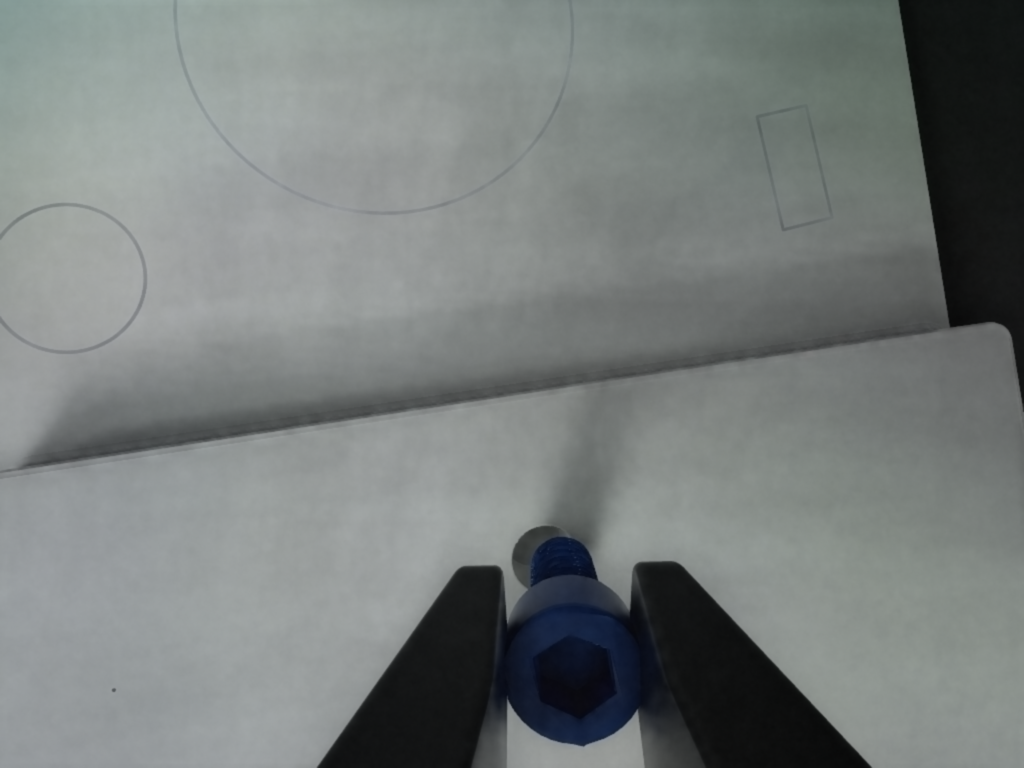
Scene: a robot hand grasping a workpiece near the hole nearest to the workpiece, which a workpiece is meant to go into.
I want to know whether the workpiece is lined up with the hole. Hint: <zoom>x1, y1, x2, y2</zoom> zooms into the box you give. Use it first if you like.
<zoom>450, 470, 650, 670</zoom>
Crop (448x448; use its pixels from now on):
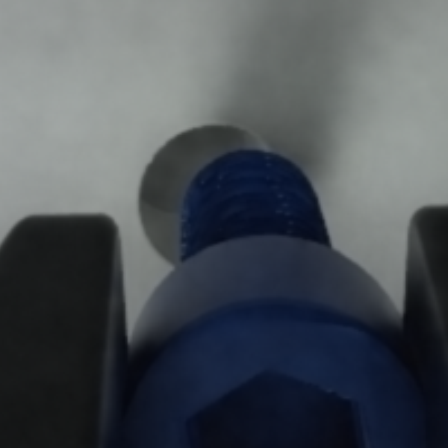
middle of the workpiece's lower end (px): [250, 214]
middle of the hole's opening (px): [213, 199]
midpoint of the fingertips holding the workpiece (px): [237, 300]
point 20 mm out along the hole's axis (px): [278, 305]
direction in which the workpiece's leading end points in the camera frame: [0.04, -0.05, 1.00]
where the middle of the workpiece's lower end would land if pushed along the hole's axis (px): [240, 200]
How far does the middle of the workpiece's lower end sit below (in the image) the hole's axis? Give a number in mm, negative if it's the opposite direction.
0
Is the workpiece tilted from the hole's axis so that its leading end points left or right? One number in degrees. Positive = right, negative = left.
8
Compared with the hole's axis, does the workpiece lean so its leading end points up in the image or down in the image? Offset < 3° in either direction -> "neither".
up
